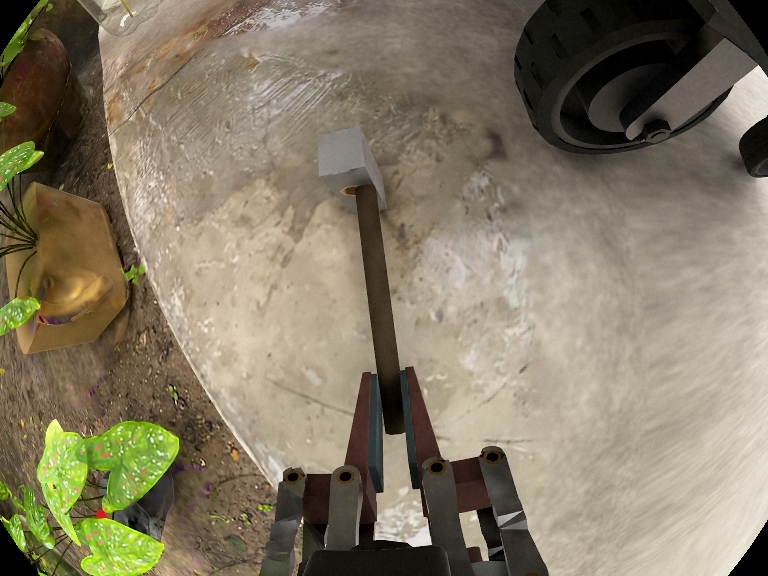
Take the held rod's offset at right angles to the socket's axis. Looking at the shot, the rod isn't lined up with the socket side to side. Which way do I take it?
Left
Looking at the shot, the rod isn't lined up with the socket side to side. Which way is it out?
Right
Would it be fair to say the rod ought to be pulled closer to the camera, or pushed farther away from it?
pushed
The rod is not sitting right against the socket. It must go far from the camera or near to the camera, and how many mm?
Far from the camera, by 9.3 mm.
